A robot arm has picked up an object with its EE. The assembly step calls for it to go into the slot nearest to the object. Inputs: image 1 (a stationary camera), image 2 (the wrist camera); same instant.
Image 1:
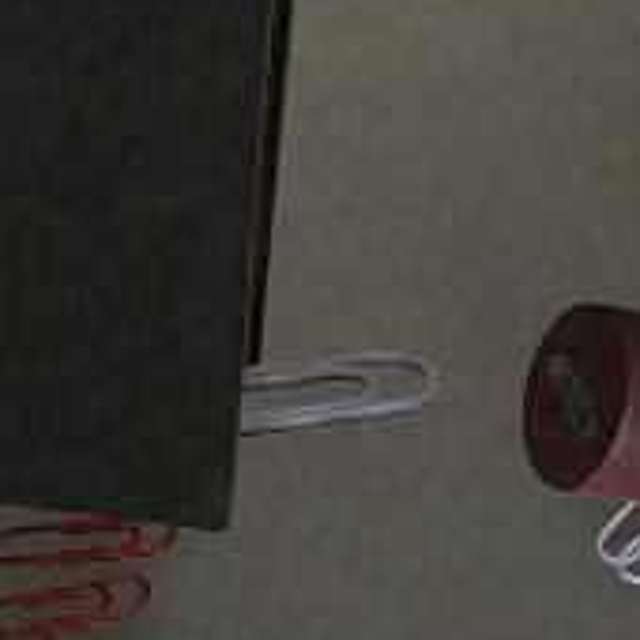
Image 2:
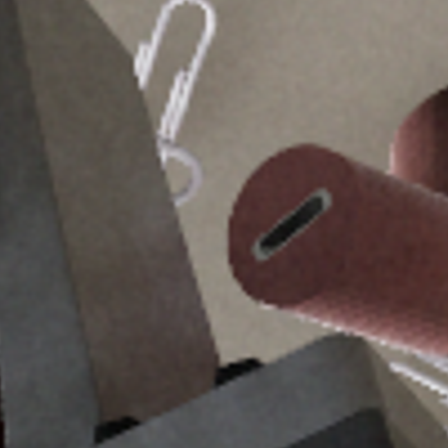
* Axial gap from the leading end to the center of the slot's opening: 14.3 mm
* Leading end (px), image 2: (196, 192)
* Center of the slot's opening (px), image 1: (572, 396)
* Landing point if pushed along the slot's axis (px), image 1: (573, 397)
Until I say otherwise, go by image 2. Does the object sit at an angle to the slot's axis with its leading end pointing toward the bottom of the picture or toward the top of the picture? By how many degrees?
Down, 4°
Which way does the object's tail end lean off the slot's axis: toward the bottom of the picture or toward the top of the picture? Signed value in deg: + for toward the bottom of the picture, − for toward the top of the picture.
-4
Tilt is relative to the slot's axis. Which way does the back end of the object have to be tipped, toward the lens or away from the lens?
Toward the lens
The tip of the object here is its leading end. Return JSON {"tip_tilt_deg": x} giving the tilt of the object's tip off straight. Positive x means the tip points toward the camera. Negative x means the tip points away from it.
{"tip_tilt_deg": 17}
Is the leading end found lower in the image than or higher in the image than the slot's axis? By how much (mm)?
Lower, 0.3 mm
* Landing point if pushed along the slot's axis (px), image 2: (289, 227)
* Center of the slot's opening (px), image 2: (291, 225)
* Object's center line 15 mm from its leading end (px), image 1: (275, 398)
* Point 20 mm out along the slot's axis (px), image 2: (158, 175)
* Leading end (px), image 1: (437, 373)
